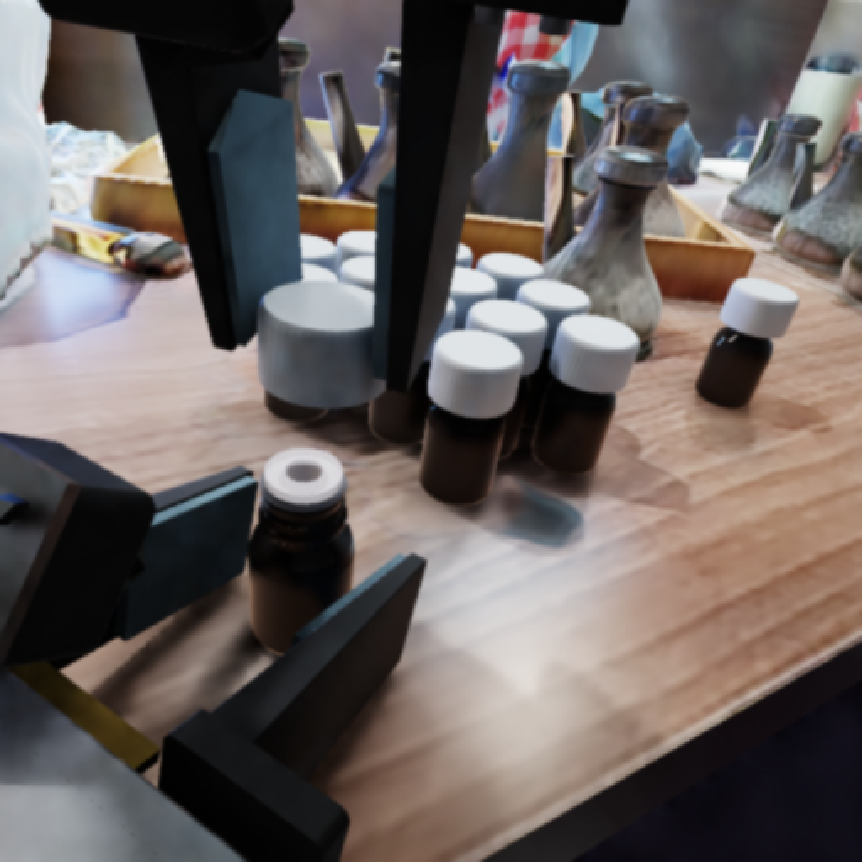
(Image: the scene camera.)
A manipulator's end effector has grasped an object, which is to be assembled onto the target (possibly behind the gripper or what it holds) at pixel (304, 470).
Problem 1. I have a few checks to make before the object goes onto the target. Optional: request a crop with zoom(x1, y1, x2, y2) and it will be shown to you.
zoom(170, 210, 480, 520)
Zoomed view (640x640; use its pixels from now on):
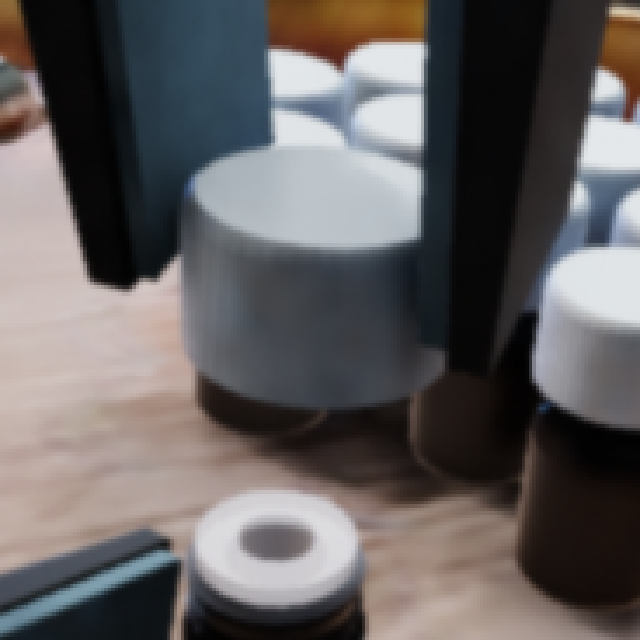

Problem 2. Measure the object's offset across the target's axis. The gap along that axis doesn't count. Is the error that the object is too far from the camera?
Yes

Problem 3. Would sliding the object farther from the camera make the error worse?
Yes

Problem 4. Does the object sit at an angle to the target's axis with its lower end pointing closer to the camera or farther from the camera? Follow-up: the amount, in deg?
closer, 1°

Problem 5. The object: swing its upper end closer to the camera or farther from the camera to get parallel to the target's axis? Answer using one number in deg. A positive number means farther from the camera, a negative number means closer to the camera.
-1
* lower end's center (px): [318, 339]
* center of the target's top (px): [277, 537]
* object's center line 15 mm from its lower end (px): [324, 202]
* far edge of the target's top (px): [279, 489]
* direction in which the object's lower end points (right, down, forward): [-0.13, 0.83, 0.54]

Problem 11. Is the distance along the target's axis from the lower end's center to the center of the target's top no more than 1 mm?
no
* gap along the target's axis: 0.020 m
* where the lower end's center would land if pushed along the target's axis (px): [312, 495]
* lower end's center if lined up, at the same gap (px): [280, 376]
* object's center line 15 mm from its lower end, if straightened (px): [324, 204]
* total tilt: 1°
